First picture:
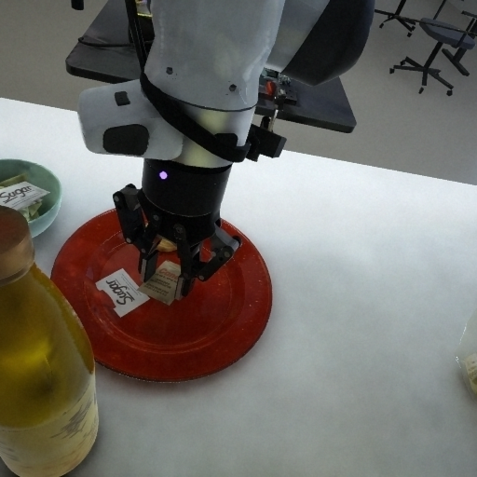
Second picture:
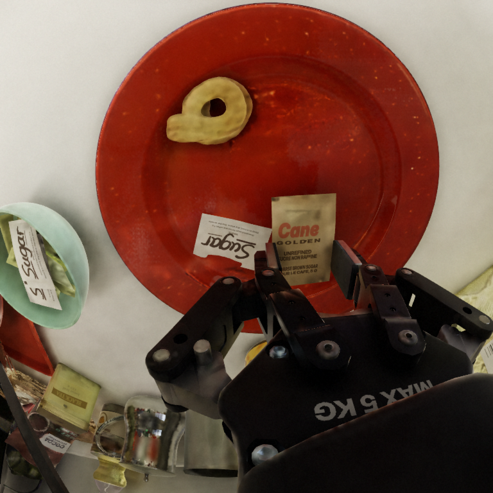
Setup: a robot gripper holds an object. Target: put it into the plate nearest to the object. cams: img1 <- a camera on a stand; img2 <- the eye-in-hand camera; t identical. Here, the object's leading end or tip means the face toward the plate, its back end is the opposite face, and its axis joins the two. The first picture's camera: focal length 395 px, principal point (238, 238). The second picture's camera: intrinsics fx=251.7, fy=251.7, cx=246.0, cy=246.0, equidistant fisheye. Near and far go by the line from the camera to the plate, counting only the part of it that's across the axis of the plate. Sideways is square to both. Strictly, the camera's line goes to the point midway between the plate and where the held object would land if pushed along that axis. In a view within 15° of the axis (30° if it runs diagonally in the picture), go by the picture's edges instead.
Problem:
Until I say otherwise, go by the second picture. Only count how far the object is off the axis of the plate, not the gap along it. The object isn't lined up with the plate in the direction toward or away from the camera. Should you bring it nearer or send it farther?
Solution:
Nearer

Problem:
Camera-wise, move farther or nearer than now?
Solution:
Nearer

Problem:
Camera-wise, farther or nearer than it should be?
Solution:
Farther

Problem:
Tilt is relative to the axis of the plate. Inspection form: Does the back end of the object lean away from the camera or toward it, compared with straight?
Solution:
The back end leans 8° toward the camera.

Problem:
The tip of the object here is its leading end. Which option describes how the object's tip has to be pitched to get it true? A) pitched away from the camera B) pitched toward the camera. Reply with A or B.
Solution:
B
